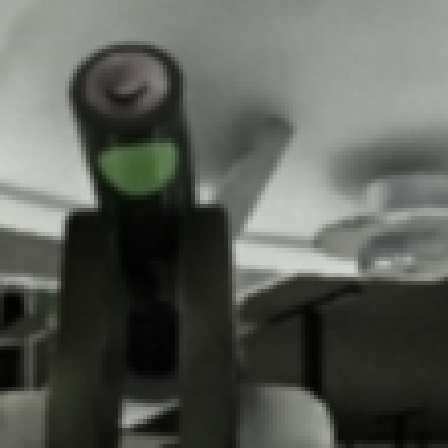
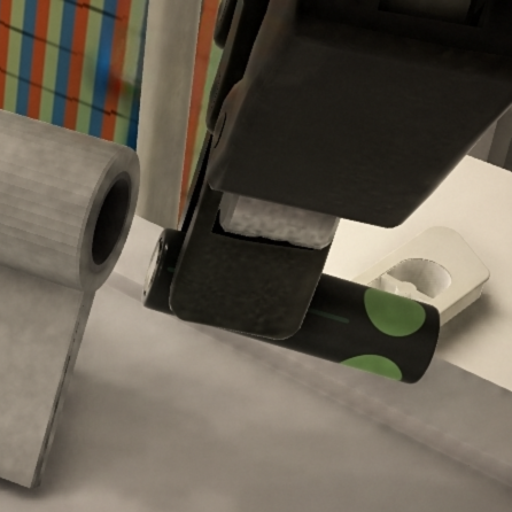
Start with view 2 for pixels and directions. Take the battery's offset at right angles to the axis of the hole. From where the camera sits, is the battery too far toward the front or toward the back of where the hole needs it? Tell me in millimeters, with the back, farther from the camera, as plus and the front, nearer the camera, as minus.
+5 mm
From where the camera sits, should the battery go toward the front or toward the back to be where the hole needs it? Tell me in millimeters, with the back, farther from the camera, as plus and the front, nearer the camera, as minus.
-5 mm
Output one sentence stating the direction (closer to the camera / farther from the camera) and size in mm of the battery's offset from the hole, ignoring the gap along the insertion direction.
The battery is 5 mm farther from the camera.
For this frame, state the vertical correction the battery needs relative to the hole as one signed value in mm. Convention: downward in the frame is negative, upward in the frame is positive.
+5 mm
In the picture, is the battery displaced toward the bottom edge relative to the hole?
Yes
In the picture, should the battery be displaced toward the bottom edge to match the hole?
No
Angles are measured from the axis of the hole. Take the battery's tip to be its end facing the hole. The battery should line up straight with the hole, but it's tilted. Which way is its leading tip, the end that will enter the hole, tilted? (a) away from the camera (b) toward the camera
b
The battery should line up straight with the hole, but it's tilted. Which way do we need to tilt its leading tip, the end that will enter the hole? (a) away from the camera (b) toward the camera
a
